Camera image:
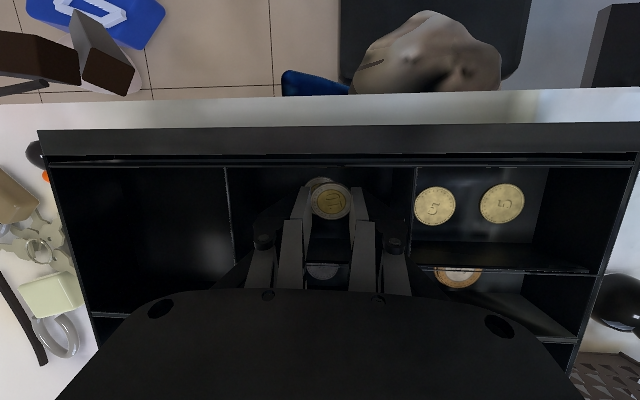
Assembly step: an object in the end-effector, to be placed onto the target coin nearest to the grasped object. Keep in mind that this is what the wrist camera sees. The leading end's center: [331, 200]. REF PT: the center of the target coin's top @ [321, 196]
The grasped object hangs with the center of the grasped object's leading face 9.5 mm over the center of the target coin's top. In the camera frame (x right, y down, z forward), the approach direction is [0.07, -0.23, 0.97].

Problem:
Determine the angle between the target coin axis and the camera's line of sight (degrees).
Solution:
13
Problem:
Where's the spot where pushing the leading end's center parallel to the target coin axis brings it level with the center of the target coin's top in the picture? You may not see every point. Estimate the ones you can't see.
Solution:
[331, 197]
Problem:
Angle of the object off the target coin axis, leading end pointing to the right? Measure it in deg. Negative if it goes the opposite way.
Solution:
0
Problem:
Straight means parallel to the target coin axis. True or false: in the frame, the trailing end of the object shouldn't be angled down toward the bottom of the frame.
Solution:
True
